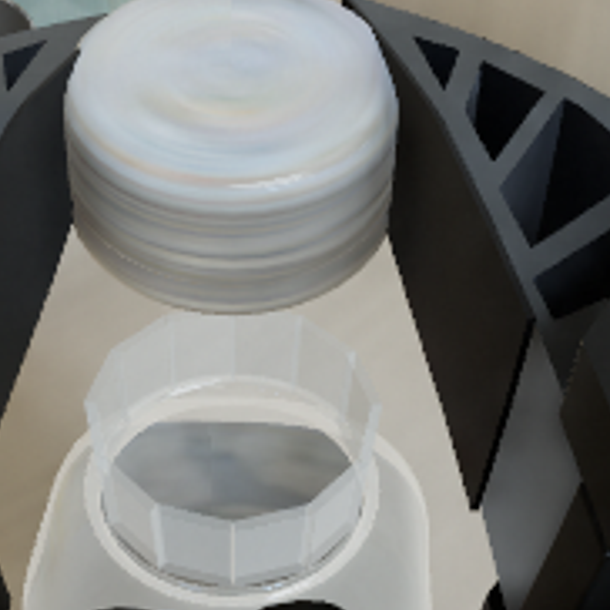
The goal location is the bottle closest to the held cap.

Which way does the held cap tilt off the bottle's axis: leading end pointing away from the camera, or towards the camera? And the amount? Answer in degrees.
5° away
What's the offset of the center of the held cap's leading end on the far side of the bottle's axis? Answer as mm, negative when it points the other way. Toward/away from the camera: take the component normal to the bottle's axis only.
+22
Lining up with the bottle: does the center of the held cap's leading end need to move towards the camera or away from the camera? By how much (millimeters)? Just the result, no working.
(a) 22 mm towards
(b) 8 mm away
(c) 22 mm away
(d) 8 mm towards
a
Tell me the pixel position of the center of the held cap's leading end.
(232, 190)
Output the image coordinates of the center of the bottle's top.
(232, 408)
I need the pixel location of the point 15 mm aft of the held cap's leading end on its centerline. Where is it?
(231, 103)
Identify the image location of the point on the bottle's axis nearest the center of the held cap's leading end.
(232, 323)
